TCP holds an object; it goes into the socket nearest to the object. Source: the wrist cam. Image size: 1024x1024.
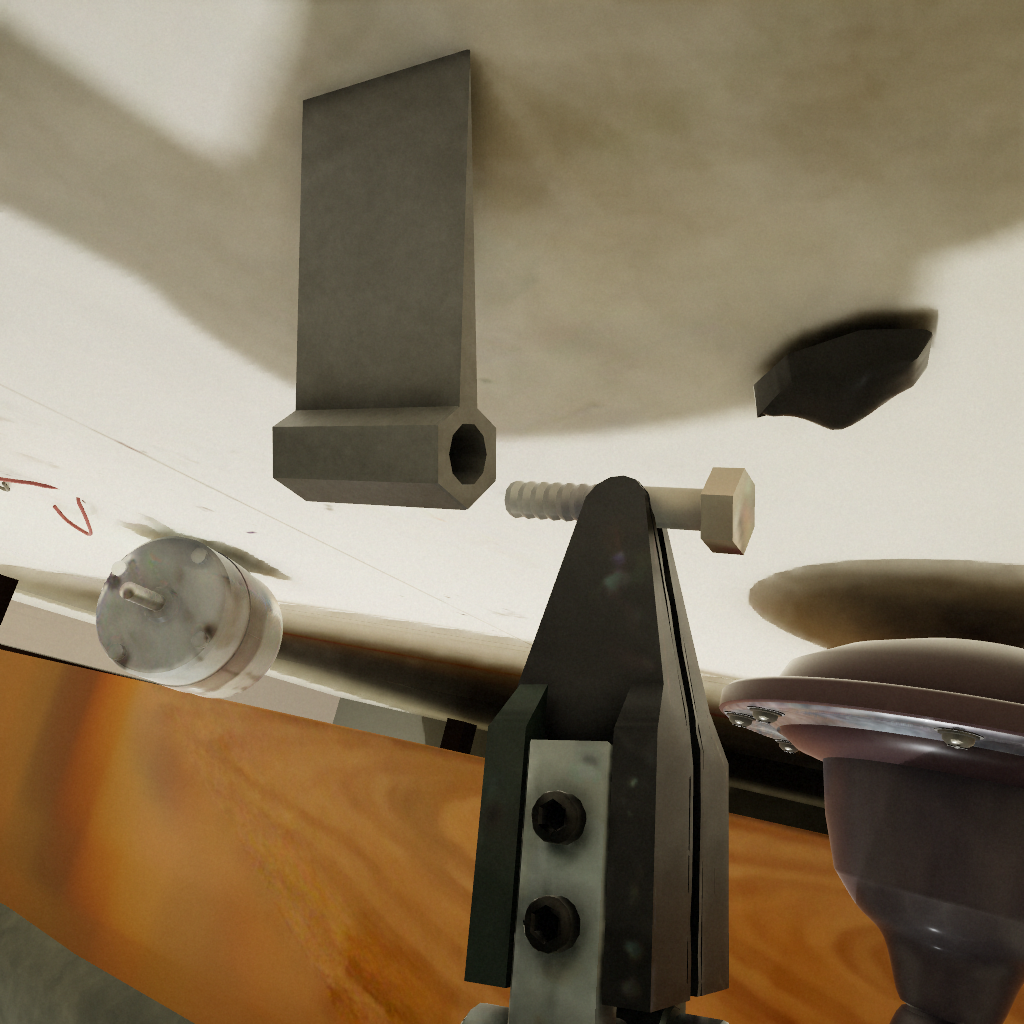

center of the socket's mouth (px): (468, 454)
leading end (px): (513, 498)
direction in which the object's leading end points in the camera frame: [-0.86, -0.06, 0.51]
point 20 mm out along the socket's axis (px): (585, 455)
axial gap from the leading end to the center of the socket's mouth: 8.3 mm
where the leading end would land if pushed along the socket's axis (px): (467, 496)
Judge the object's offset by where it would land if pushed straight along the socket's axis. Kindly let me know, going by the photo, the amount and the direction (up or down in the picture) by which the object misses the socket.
Down, 6.3 mm
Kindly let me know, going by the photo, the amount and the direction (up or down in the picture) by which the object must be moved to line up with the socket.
Up, 6.3 mm
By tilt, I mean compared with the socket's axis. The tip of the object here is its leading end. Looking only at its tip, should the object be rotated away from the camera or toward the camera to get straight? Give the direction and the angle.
Away from the camera, 4°
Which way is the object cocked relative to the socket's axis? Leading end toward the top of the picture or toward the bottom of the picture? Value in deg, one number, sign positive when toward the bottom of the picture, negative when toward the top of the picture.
-1
